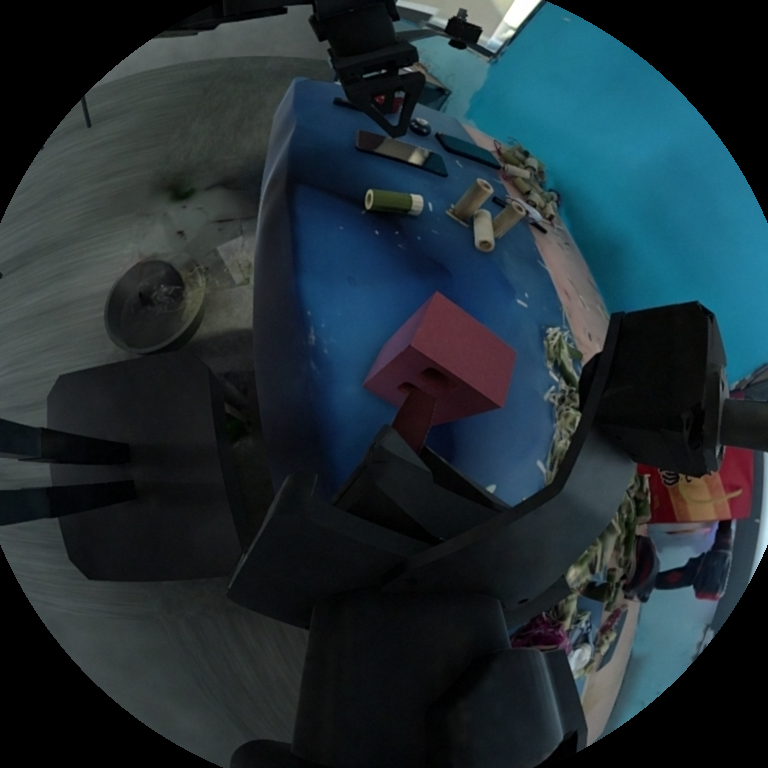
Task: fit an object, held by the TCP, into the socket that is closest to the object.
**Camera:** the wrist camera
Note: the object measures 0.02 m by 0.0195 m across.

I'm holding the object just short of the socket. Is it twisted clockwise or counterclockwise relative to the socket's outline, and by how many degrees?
Counterclockwise, 14 degrees.
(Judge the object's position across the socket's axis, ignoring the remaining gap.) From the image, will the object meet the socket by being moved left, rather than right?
No
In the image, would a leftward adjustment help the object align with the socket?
No
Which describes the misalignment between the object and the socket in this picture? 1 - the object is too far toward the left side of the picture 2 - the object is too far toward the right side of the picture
1
